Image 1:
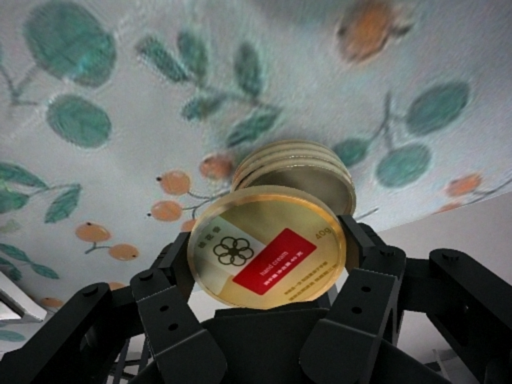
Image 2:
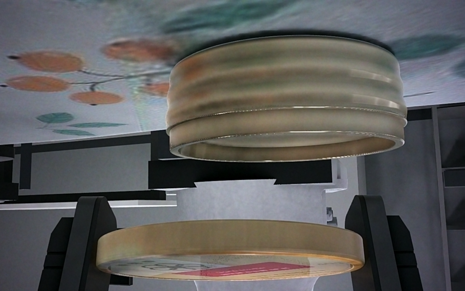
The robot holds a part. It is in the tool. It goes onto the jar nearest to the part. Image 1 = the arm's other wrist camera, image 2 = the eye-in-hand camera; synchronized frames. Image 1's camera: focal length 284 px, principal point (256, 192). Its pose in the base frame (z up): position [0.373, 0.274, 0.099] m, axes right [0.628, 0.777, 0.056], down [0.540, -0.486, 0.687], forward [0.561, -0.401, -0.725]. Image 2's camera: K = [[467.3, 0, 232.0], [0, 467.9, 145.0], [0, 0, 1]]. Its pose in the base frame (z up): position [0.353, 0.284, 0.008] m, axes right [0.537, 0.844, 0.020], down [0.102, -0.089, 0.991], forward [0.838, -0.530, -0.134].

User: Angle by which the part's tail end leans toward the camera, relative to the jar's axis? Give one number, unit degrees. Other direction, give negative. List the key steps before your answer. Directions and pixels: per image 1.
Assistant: If it were straight, the part would be seen about 55° from end-on
It's seen about 43° from end-on
Its tail end leans 55 - 43 = 12° toward the camera, so its leading end points away from the camera
=> 12
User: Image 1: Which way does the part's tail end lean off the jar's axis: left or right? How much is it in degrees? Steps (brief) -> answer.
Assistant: Leading end at (266, 251)
10 mm back along its center line: (267, 266)
If it were straight, that would be at (268, 269)
The difference has a component of 0.0 px left
At about 2.16 px/mm, that's 0.0 / 2.16 = 0.0 mm
Its tail end leans asin(0.0 / 10) = 0° that way
=> 0°
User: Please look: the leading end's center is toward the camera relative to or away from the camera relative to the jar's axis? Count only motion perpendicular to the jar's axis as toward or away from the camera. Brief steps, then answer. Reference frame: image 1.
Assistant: Image 1: leading end at (266, 251), jar at (293, 214)
Image 2: leading end at (230, 244), jar at (284, 150)
Let g be the gap along the axis, d the offset away from image 1's camera, and s the offset to the right in image 1
s ≈ -17.1 mm
In image 1 it looks 15.1 mm out along the axis: 0.76 g + 0.65 d + 0.04 s = 15.1
In image 2 it looks 26.8 mm out along the axis: 0.99 g + 0.12 d + 0.01 s = 26.8
Solving: g = 28.3 mm, d = -8.8 mm
=> toward
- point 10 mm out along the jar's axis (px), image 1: (296, 227)
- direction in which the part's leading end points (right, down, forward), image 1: [-0.02, -0.51, 0.86]
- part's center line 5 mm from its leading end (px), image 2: (230, 262)
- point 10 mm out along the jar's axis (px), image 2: (285, 182)
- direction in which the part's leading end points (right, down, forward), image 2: [-0.01, -0.94, 0.35]
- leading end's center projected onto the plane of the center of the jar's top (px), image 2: (228, 149)
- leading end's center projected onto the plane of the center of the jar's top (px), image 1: (262, 209)
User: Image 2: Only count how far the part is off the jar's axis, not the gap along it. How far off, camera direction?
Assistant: 8.4 mm too close to the camera.
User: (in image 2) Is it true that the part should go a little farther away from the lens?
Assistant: Yes
